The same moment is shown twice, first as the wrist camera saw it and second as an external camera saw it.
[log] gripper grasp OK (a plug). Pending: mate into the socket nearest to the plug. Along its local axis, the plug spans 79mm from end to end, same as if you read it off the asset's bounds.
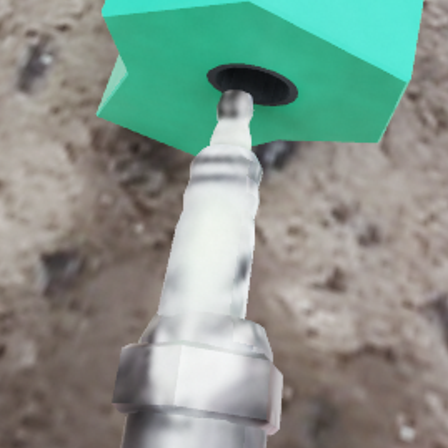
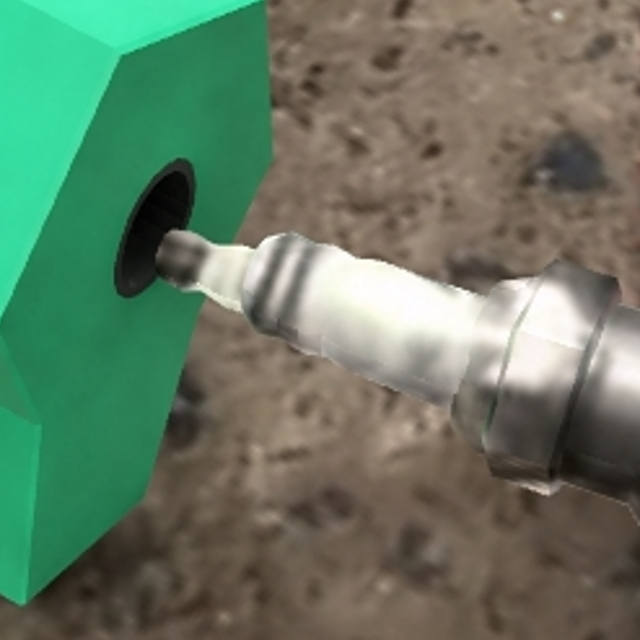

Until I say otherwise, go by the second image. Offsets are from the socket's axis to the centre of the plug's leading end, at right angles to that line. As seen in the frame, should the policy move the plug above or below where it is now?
Above
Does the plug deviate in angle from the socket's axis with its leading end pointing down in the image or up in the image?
down
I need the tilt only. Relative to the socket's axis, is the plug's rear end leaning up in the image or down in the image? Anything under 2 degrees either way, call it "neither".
up
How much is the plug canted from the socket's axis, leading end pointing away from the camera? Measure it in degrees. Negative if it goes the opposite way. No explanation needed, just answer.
4
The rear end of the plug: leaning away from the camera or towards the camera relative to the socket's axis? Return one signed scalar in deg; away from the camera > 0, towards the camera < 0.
-4
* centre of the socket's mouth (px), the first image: (252, 85)
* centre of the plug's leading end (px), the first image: (236, 98)
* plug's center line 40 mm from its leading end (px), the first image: (194, 365)
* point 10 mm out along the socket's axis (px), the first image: (236, 142)
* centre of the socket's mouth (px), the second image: (155, 229)
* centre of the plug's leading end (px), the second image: (167, 255)
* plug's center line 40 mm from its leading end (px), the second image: (527, 369)
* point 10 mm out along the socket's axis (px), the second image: (236, 272)
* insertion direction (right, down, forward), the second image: [-0.87, -0.48, 0.14]
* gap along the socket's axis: 2.7 mm
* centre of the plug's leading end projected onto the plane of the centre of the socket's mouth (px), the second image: (145, 243)
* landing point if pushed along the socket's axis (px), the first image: (240, 83)
